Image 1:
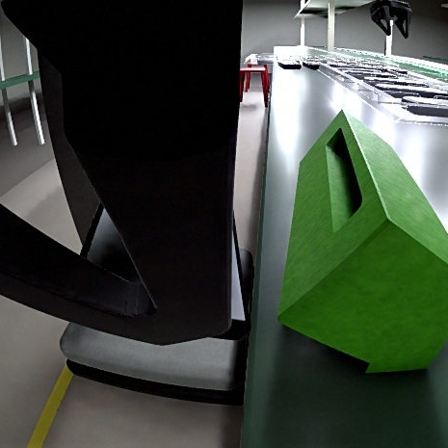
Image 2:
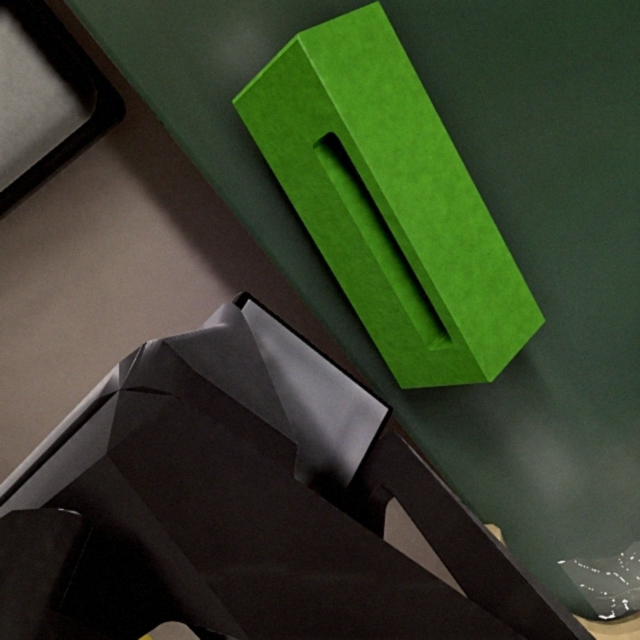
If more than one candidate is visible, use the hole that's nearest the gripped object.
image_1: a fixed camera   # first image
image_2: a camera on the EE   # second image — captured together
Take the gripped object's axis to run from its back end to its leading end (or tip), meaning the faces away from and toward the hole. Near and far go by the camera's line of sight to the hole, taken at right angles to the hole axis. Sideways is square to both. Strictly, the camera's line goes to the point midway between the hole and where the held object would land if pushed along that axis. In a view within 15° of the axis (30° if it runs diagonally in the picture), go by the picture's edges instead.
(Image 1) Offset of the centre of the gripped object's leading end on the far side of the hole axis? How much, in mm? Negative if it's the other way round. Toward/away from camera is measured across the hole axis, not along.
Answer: -2.7
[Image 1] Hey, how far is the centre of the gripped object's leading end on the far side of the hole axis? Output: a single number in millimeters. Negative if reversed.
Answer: -2.7
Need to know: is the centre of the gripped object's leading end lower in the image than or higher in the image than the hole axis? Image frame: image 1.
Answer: lower
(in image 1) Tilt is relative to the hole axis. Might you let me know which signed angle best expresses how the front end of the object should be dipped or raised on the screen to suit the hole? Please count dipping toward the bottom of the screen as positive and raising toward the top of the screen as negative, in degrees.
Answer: +14°
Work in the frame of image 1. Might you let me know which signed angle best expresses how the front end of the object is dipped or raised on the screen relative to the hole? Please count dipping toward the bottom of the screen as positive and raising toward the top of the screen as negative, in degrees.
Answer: -14°
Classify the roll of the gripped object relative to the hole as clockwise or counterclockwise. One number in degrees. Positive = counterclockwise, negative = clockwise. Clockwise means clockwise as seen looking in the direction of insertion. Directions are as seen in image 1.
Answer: 1
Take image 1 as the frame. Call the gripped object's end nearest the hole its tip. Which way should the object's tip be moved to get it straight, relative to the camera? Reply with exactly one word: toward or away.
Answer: toward
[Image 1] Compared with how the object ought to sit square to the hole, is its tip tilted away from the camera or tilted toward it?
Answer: Away from the camera
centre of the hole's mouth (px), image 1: [338, 165]
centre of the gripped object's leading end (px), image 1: [234, 244]
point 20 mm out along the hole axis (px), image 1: [276, 121]
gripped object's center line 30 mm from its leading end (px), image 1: [114, 209]
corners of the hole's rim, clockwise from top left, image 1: [340, 126], [363, 203], [333, 235], [325, 145]
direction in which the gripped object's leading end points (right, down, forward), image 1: [0.87, 0.32, 0.38]
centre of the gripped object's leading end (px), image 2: [320, 352]
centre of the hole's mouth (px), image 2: [384, 247]
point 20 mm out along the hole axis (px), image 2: [324, 293]
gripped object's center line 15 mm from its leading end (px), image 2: [289, 403]
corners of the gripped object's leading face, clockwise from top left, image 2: [237, 292], [246, 288], [396, 408], [383, 407]
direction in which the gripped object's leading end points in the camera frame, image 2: [0.49, -0.80, 0.36]
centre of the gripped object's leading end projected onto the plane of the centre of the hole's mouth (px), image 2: [349, 327]
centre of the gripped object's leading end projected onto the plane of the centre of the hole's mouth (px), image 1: [273, 268]
